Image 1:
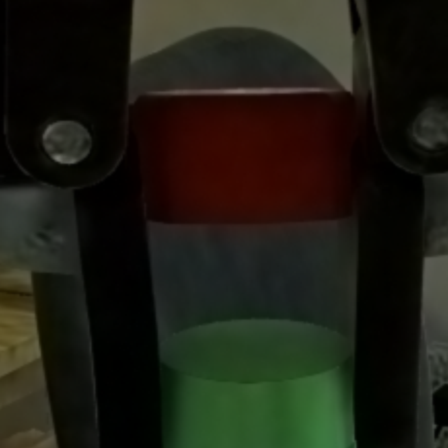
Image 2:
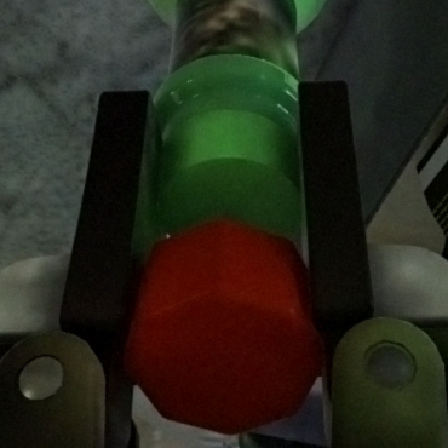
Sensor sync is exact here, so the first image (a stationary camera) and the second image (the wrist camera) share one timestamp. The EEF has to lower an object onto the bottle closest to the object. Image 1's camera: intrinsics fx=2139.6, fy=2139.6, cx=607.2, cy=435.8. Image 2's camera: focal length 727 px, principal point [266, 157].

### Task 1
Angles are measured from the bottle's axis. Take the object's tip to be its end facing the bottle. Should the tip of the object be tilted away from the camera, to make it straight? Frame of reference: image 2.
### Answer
No
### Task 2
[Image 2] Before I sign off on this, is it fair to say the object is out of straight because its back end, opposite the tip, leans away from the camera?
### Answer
No
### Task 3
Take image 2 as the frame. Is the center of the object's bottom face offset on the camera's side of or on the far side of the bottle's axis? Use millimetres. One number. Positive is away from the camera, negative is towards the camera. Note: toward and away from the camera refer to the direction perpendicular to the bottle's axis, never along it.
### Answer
0.2
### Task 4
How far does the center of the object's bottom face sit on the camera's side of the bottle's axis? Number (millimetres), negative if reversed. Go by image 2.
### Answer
-0.2
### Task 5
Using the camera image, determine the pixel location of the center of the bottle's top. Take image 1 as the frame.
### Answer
[255, 348]
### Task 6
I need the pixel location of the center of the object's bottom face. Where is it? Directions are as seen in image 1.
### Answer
[250, 215]
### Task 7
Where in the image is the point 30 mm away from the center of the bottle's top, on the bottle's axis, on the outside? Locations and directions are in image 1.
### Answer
[246, 84]
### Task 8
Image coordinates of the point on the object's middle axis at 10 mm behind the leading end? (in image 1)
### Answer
[246, 123]
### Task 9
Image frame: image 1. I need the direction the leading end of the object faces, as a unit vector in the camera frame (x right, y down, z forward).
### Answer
[0.01, 0.98, 0.18]
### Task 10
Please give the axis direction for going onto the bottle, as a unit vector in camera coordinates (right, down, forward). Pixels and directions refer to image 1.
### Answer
[-0.03, 0.93, 0.36]
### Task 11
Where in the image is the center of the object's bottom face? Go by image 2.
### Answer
[228, 295]
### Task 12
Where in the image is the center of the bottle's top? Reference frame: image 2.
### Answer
[230, 213]
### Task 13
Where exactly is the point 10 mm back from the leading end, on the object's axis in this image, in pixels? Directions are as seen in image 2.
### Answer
[224, 349]
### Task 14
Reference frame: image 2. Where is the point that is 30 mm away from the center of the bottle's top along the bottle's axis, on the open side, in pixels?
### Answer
[225, 392]
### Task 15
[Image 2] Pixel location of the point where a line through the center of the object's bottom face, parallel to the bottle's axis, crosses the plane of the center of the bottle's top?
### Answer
[230, 214]
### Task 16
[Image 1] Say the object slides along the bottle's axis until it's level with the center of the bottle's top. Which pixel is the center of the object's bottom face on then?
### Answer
[254, 349]
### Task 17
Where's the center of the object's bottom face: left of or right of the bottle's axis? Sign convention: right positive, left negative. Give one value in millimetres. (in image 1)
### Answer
-0.1
